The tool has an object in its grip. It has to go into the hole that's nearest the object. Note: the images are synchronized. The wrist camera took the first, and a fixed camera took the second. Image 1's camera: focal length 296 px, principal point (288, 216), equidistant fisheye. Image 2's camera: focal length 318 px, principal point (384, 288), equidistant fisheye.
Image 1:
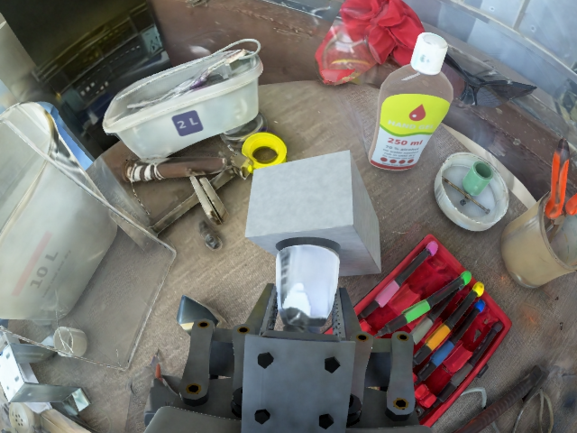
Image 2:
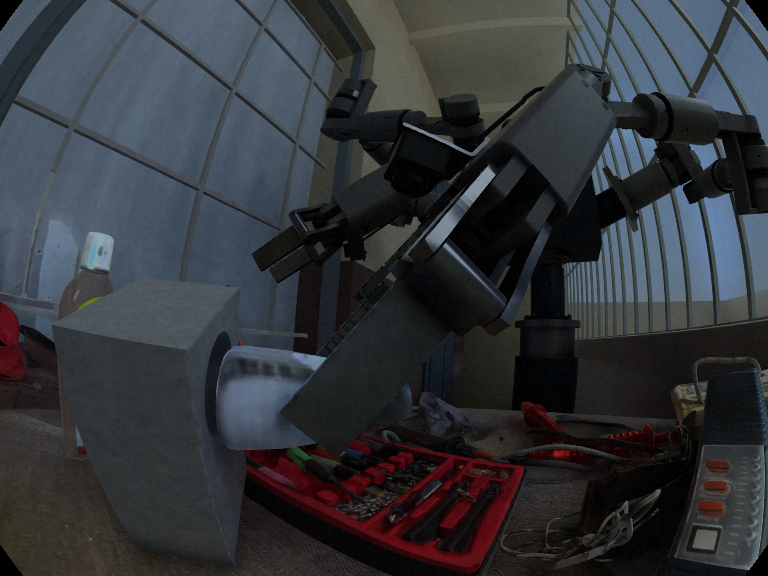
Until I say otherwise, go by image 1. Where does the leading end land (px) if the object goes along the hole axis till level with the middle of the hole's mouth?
(308, 249)
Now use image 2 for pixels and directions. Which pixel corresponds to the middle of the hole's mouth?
(220, 384)
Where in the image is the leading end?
(227, 395)
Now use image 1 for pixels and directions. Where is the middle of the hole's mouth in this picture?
(307, 247)
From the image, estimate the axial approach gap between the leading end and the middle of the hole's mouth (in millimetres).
3 mm
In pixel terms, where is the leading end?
(307, 253)
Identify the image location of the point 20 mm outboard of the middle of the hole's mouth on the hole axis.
(306, 276)
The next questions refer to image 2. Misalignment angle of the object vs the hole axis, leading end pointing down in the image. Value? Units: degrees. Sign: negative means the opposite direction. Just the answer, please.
1
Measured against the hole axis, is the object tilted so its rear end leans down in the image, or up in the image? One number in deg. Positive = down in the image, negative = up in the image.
-1
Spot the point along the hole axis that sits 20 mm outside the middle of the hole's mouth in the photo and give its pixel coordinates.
(270, 389)
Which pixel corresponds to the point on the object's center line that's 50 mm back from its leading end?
(353, 403)
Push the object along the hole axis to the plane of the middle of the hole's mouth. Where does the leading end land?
(220, 395)
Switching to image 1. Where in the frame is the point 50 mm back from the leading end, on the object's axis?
(304, 326)
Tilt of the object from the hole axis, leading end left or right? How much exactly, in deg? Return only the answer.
0°
